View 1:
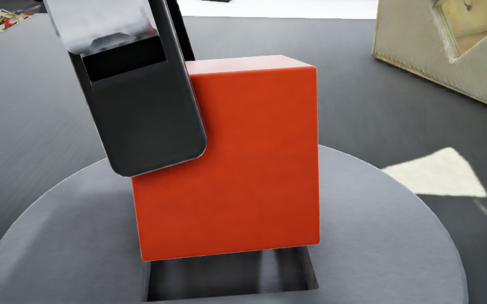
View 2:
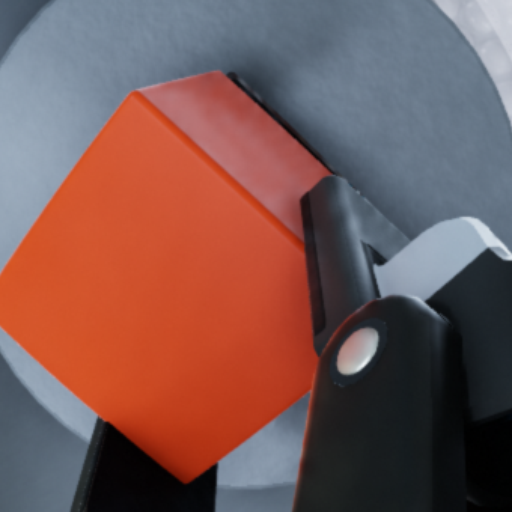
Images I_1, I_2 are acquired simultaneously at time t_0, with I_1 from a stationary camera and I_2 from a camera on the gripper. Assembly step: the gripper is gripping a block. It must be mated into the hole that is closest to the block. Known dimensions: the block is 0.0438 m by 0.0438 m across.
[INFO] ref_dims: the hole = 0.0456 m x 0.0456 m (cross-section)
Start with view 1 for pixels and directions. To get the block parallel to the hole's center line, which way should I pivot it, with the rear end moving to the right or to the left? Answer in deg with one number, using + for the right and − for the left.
2

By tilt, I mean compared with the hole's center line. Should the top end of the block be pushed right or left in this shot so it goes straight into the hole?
Right.

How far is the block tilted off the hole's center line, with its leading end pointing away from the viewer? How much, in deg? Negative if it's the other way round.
-15

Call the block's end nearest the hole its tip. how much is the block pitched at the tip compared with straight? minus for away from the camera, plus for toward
+15°

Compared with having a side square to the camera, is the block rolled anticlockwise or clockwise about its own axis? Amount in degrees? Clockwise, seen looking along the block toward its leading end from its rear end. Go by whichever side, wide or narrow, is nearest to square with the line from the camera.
anticlockwise, 2 deg

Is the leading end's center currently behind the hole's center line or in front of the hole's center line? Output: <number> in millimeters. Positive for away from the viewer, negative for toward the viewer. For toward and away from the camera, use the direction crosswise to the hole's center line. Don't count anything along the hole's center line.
0

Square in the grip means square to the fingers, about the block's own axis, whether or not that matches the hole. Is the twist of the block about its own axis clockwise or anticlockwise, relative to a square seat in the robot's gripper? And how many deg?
anticlockwise, 1 deg
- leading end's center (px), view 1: (227, 219)
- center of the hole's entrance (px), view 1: (225, 236)
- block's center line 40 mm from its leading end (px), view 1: (216, 79)
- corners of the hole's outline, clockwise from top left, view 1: (152, 196), (289, 188), (319, 289), (138, 302)
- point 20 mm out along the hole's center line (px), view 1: (223, 179)
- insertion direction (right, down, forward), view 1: [0.01, 0.87, 0.50]
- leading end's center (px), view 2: (229, 221)
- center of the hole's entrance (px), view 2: (234, 219)
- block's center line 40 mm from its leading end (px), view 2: (166, 308)
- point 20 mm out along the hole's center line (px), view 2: (228, 230)
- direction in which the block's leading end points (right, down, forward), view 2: [0.17, -0.31, 0.94]
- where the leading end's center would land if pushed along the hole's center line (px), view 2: (231, 218)
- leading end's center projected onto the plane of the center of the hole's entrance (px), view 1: (227, 235)
